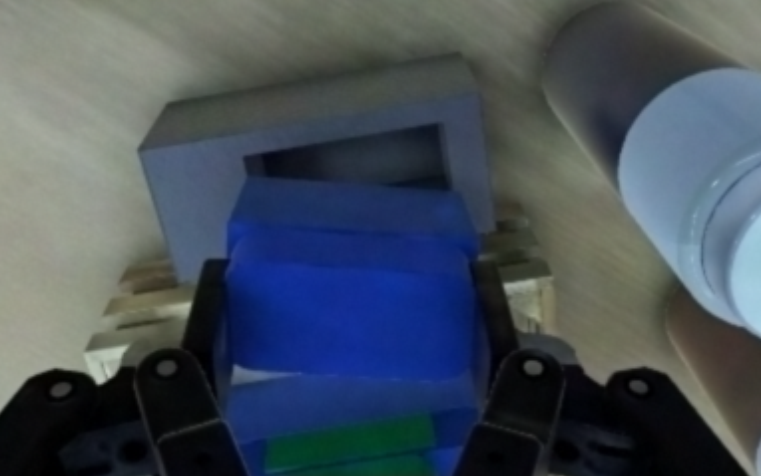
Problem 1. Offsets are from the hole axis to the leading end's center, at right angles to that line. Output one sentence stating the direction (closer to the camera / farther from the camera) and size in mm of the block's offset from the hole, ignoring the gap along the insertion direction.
The block is 5.2 mm farther from the camera.
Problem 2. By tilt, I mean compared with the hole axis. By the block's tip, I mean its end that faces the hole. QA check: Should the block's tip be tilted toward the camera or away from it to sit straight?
The tip should be tilted 5° toward the camera.
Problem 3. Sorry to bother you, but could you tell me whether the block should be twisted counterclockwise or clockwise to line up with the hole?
Counterclockwise
